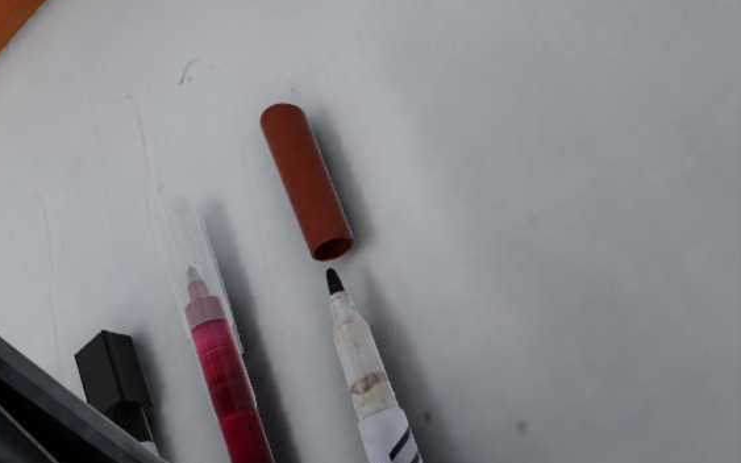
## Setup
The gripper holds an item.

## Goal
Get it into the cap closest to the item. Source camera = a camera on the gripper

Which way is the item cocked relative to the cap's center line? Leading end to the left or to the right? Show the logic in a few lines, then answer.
Leading end at (329, 268)
30 mm back along its center line: (370, 388)
If it were straight, that would be at (374, 387)
The difference has a component of 4.6 px to the left
At about 4.71 px/mm, that's 4.6 / 4.71 = 1.0 mm
Its rear end leans asin(1.0 / 30) = 2° that way, so its leading end points to the right
Answer: right
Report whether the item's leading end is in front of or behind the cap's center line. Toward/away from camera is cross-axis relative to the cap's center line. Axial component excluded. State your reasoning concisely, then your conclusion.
Leading end at (329, 268), cap at (333, 249)
Gap along the axis ≈ 5.3 mm
Pushed straight in, it lands at (322, 249)
Its miss has a component of 3.4 px toward the viewer
Scale that way ≈ 1.94 px/mm
Offset = 3.4 / 1.94 = 1.8 mm
Answer: in front
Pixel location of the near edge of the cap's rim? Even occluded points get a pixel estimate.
(329, 240)
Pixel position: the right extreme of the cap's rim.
(351, 242)
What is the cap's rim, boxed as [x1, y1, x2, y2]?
[314, 238, 351, 260]
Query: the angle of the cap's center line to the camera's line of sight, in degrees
63
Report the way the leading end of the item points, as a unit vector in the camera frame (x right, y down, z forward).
[-0.29, -0.84, 0.46]
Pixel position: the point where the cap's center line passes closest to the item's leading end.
(340, 268)
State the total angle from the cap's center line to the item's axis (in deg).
2
